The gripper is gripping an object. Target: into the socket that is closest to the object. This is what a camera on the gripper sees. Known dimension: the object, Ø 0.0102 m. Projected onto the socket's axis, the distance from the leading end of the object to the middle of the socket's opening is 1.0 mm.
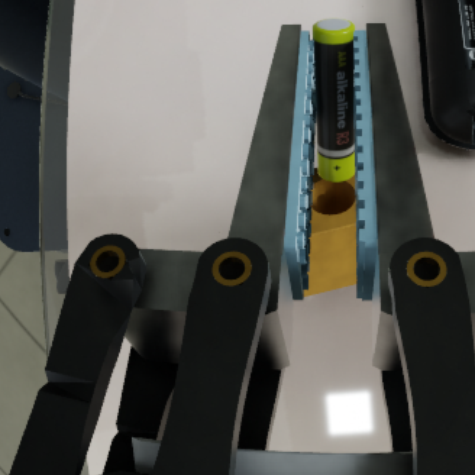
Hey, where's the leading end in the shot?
(336, 175)

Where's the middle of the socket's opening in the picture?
(331, 196)

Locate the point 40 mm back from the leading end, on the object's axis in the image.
(334, 40)

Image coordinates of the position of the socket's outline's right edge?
(356, 194)

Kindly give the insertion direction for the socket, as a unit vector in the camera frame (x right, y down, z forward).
[0.08, 0.77, 0.64]

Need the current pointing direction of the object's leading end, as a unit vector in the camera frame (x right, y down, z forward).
[0.04, 0.87, 0.49]

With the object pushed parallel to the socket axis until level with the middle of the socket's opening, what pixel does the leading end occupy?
(336, 178)

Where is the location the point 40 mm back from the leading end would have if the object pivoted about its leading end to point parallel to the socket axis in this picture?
(329, 55)

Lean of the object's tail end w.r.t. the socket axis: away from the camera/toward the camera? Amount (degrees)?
Away, 11°

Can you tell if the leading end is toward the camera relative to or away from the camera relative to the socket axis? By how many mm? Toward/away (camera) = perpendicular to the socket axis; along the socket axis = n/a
Away, 6.5 mm

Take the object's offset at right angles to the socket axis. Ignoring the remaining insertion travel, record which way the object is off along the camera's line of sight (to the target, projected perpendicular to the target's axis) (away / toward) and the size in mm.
Away, 6.5 mm

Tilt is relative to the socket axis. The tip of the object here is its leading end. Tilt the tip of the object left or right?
Right
